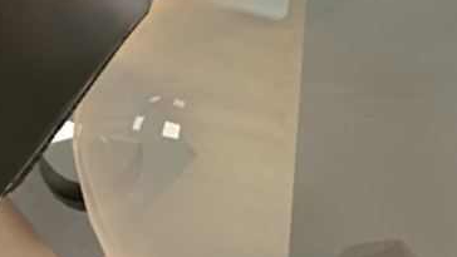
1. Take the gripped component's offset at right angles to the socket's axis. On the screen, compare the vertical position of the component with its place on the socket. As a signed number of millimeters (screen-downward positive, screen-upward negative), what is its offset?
-15.5 mm
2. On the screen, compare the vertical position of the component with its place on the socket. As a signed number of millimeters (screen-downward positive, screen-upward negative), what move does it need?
+15.5 mm
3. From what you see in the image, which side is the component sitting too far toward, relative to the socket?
The left
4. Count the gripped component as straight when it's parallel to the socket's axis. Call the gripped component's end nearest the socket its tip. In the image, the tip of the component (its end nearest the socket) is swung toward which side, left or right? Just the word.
left
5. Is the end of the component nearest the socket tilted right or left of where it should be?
left
